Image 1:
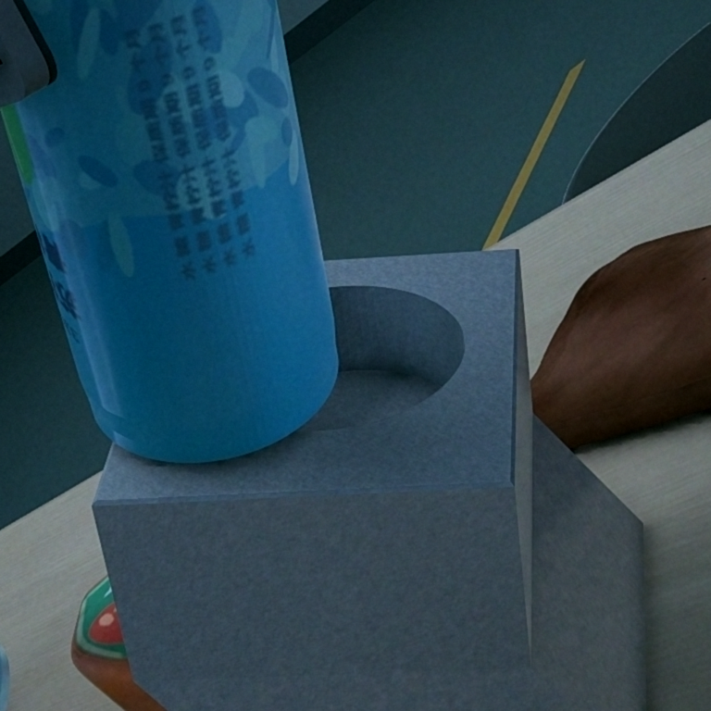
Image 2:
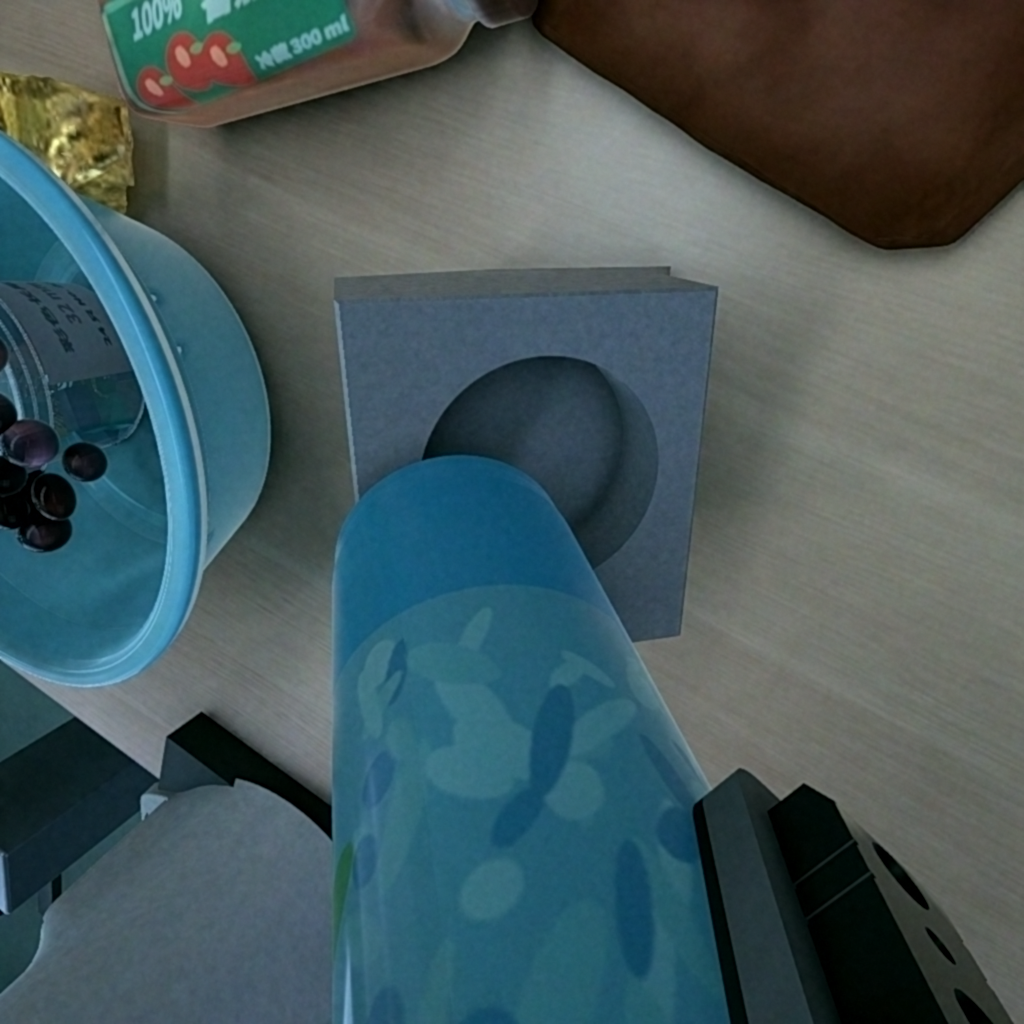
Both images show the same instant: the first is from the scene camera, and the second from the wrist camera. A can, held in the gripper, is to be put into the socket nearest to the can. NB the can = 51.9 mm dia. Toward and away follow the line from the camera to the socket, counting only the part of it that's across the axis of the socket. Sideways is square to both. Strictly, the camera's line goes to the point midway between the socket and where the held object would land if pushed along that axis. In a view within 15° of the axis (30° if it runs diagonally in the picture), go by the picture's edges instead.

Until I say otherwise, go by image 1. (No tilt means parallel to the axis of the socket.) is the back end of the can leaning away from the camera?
no
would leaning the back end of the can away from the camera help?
yes
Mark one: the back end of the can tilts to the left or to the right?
left
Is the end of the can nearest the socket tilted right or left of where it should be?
right
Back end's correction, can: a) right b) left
a
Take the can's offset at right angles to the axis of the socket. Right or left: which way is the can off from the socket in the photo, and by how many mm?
Left, 24.6 mm
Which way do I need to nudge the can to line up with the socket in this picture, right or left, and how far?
Right, 24.6 mm
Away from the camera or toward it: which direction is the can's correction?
Away from the camera.
